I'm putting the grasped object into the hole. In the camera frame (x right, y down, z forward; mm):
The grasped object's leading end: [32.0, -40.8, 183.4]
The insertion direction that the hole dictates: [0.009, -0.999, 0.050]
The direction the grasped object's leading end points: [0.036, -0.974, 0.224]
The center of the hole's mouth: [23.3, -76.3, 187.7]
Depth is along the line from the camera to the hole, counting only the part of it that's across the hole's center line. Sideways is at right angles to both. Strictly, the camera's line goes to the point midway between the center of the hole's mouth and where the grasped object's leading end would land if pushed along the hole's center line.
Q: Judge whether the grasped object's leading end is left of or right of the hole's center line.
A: right

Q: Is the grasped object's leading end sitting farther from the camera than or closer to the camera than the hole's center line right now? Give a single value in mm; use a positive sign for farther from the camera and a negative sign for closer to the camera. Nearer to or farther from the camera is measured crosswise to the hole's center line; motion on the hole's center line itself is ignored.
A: -1.1

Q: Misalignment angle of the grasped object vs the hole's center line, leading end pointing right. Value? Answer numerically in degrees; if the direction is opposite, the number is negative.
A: 0

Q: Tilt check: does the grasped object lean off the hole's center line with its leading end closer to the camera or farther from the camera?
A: farther
